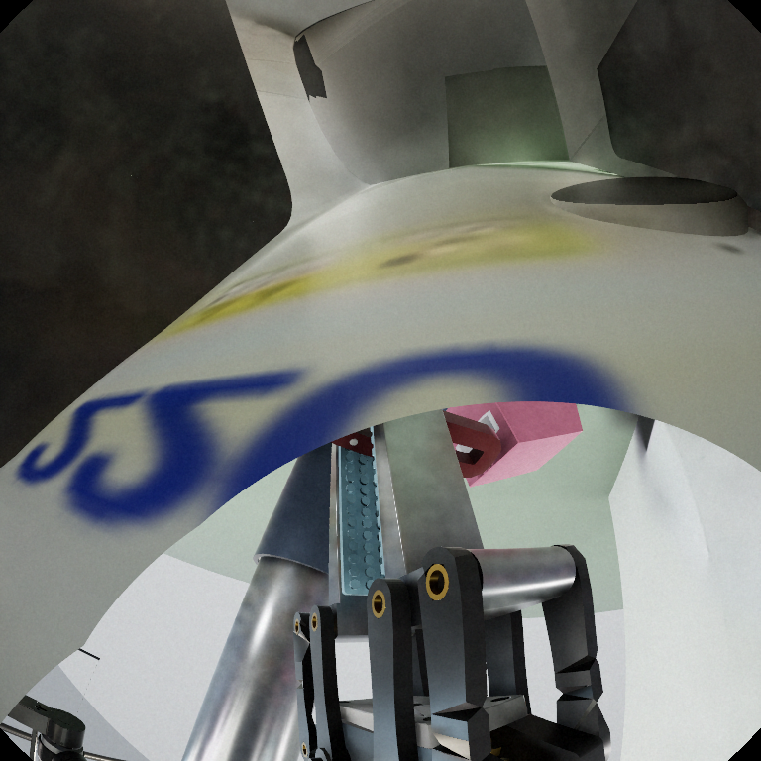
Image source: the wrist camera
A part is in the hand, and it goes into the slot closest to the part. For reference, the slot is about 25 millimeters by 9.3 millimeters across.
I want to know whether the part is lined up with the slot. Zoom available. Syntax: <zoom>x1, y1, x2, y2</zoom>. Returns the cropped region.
<zoom>430, 380, 570, 520</zoom>
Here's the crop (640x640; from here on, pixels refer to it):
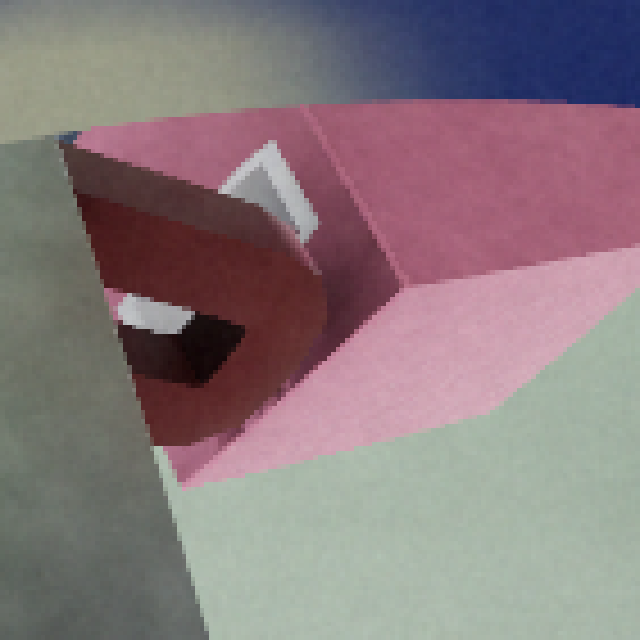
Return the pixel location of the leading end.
(277, 348)
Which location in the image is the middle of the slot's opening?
(211, 269)
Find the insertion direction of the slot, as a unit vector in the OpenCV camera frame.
[0.88, 0.01, 0.47]
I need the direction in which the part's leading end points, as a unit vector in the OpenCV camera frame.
[0.89, 0.30, 0.34]
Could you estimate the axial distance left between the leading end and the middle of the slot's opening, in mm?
4.0 mm
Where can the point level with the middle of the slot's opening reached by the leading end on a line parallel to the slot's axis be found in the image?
(306, 343)
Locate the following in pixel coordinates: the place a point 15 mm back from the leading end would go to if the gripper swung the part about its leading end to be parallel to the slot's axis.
(157, 369)
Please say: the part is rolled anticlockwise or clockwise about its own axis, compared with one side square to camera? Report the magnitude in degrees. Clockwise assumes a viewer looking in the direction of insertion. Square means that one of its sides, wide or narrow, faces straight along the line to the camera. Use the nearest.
Clockwise, 34 degrees
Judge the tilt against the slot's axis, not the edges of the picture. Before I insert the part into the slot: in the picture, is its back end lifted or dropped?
Lifted
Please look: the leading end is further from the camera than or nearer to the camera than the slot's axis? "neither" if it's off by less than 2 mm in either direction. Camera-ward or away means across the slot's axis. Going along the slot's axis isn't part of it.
Nearer
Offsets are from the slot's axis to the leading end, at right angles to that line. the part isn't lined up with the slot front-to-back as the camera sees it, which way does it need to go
back, away from the camera
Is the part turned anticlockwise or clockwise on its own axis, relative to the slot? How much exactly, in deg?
Anticlockwise, 15 degrees
